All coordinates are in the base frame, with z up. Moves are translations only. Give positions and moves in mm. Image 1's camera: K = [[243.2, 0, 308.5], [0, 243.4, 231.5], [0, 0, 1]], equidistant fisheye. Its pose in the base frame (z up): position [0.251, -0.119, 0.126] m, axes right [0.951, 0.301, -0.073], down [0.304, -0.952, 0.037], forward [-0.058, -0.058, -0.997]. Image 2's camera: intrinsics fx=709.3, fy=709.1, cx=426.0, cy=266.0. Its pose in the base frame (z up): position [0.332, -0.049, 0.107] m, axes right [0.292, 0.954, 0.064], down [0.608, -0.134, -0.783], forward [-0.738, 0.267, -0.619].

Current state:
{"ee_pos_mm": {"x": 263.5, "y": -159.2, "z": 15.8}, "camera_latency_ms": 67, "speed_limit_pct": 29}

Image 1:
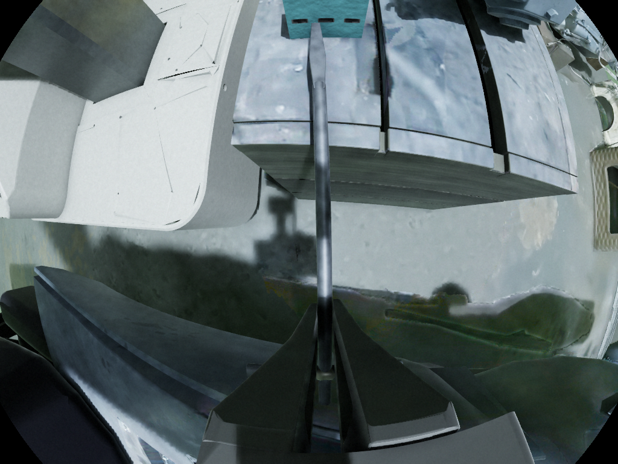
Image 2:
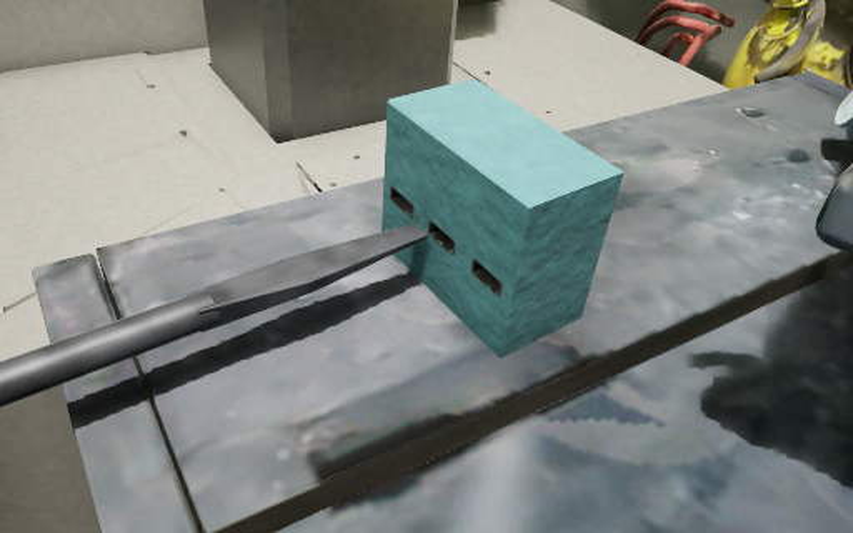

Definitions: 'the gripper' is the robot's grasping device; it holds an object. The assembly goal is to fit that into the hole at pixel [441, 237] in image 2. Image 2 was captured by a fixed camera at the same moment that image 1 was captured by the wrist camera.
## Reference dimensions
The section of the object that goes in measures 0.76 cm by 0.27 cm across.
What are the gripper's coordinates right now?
{"x": 263.5, "y": -159.2, "z": 15.8}

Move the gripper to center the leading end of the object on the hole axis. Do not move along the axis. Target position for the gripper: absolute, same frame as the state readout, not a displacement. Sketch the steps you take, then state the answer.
Now at {"x": 263.5, "y": -159.2, "z": 15.8}
Move by {"x": 5.9, "y": 2.0, "z": 1.6}
x: 263.5 + 5.9 = 269.4
y: -159.2 + 2.0 = -157.2
z: 15.8 + 1.6 = 17.4
=> {"x": 269.4, "y": -157.2, "z": 17.4}

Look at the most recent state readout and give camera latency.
67 ms
